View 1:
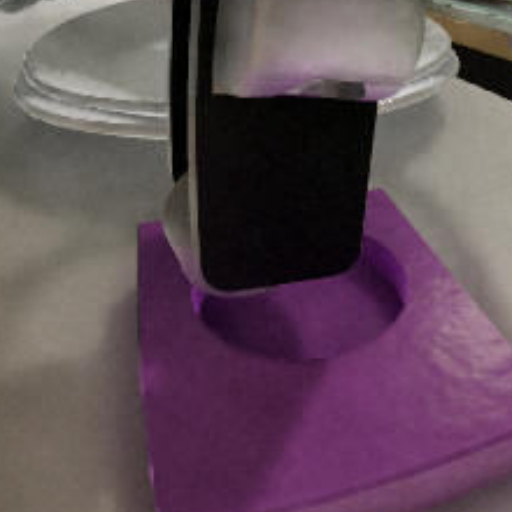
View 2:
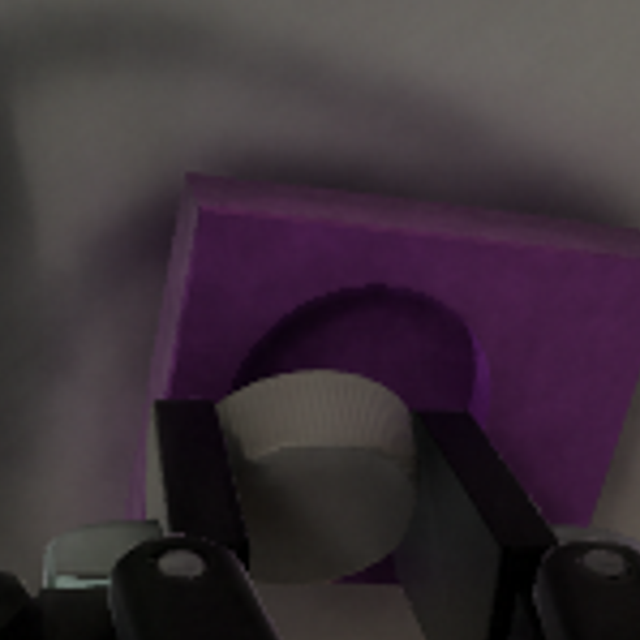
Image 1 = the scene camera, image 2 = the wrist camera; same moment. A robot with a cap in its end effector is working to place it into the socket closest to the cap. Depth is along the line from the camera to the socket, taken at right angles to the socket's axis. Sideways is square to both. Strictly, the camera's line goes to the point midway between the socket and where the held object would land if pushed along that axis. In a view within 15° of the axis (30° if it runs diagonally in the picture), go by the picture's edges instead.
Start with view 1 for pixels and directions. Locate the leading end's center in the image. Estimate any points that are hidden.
(262, 230)
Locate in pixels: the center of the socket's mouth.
(299, 279)
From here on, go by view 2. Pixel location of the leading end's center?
(298, 454)
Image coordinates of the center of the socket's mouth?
(360, 411)
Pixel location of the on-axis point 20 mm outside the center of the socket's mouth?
(403, 498)
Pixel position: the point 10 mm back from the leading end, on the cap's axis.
(311, 518)
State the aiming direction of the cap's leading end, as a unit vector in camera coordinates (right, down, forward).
[-0.04, -0.69, 0.73]
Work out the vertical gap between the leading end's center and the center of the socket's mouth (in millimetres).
5 mm
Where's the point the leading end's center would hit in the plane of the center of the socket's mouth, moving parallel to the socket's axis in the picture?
(290, 434)
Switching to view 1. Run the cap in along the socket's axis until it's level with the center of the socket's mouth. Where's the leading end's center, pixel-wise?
(264, 254)
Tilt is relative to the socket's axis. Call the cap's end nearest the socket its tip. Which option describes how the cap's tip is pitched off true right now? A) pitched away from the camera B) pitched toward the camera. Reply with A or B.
A
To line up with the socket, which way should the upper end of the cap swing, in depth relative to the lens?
Away from the lens
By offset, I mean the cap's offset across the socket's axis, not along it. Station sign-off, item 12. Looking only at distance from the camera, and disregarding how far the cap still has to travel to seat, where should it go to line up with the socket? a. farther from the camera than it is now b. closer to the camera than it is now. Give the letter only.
b
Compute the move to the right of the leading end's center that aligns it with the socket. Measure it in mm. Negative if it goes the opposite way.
5
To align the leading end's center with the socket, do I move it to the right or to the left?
right
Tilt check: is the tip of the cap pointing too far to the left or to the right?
right
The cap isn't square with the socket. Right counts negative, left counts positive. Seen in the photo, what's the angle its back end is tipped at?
17°
